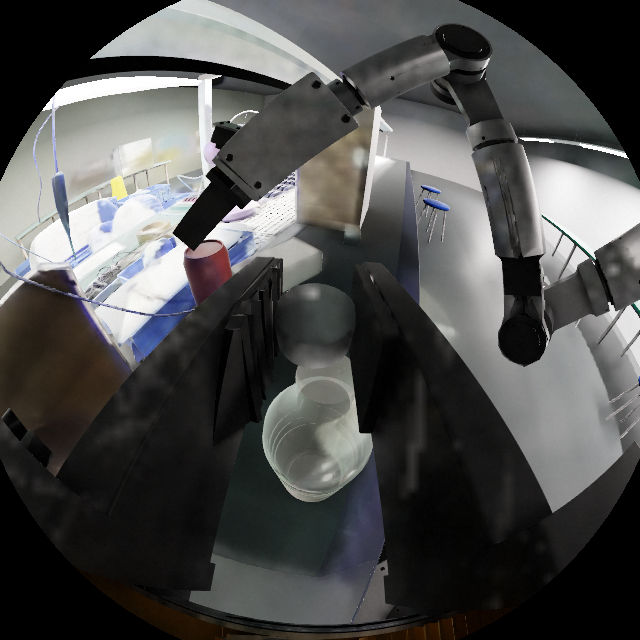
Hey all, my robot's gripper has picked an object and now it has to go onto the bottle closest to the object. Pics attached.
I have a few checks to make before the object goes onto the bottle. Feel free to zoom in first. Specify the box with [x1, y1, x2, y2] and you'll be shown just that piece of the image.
[240, 270, 430, 460]
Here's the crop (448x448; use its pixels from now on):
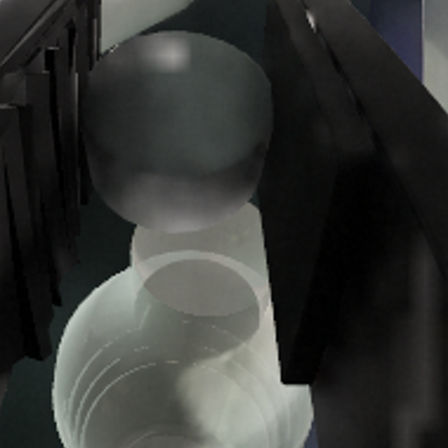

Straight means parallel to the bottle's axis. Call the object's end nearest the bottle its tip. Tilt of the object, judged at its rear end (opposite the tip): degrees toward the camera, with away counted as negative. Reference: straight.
7.1°

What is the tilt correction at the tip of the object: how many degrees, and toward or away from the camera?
7.1° toward the camera

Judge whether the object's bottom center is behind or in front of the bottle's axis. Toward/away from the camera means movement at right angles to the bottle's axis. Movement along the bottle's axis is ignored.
Behind

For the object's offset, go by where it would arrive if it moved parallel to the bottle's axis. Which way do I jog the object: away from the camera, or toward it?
toward

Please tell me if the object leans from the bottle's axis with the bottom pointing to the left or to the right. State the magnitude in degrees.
0.4 deg right
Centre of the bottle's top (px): (207, 248)
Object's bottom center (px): (175, 158)
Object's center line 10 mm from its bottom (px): (176, 114)
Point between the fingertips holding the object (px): (180, 68)
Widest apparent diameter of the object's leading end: 174 px
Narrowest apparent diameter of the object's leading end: 143 px
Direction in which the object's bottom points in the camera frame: [-0.04, 0.63, 0.78]
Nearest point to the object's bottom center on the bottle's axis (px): (213, 213)
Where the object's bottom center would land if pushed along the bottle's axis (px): (173, 195)
